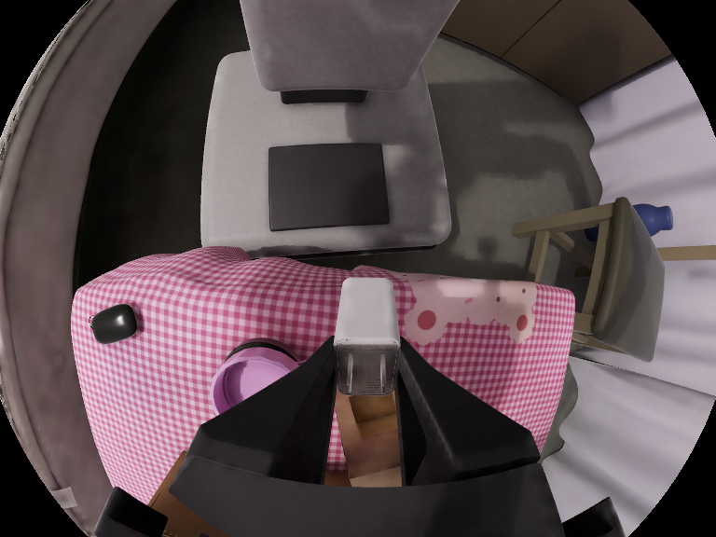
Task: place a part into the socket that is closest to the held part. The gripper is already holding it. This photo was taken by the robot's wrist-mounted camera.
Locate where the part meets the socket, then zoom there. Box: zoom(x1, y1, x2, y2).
zoom(290, 280, 490, 480)
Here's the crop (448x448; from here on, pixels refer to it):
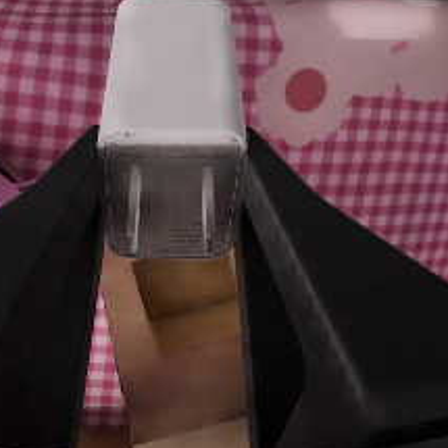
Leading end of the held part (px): (170, 184)
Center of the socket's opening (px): (197, 288)
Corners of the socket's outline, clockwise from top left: (129, 260), (226, 236), (284, 318), (158, 355)
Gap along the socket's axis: 30.5 mm
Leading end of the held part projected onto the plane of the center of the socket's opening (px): (191, 288)
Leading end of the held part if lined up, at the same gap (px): (177, 183)

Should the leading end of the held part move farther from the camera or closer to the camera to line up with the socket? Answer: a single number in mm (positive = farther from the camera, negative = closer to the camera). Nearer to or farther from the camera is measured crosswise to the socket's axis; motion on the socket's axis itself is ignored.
-0.7

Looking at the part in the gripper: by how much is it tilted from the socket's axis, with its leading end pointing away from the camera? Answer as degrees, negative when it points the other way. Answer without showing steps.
29

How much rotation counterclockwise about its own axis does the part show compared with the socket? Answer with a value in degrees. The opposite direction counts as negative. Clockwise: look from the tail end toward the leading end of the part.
-15

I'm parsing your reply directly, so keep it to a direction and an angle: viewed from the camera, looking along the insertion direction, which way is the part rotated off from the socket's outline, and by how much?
clockwise 15°

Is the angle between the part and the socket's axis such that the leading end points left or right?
Left

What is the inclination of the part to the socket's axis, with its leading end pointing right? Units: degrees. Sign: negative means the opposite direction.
-8
